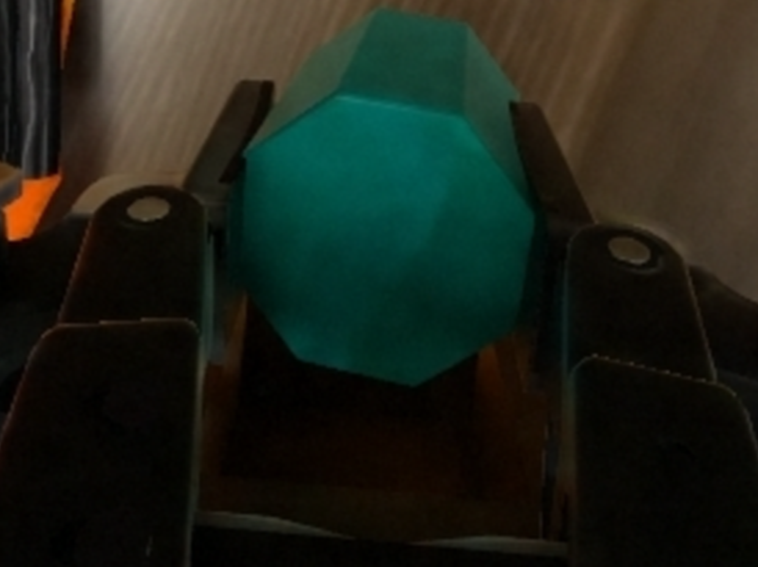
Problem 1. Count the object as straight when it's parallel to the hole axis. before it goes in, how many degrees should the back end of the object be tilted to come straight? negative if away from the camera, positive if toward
-7°
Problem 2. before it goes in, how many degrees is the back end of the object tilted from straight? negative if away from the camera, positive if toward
+7°
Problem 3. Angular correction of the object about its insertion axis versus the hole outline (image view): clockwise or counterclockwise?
counterclockwise
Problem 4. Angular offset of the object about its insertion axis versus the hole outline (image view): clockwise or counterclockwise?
clockwise
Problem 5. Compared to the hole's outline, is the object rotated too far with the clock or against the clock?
with
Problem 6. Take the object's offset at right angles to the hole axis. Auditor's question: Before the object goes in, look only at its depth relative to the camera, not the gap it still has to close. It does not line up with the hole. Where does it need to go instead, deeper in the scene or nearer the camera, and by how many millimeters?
Nearer the camera, 4.8 mm
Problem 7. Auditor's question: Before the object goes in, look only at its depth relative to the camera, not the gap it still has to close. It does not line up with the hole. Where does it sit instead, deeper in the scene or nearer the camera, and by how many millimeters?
Deeper in the scene, 4.8 mm
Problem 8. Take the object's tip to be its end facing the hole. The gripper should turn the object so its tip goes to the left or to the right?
So the tip goes to the right.
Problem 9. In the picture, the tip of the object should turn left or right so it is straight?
right
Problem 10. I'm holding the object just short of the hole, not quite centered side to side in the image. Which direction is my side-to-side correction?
Leftward.
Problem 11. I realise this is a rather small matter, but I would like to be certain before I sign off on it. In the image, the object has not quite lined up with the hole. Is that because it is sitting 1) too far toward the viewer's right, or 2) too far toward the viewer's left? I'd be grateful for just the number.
1
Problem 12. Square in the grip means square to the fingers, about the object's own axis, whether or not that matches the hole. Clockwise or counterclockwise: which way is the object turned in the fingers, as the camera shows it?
clockwise
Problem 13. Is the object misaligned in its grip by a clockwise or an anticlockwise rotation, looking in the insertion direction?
Clockwise
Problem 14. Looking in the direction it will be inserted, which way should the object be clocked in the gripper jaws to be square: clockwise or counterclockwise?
Counterclockwise
